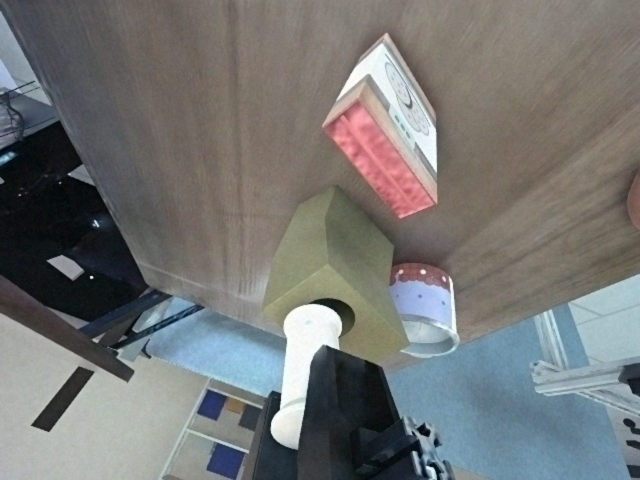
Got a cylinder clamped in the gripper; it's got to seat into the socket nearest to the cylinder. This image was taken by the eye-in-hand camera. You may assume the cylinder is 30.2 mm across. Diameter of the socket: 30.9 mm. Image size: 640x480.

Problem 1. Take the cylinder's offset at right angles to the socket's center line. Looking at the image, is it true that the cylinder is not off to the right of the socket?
Yes
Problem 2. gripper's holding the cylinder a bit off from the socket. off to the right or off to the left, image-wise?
to the left
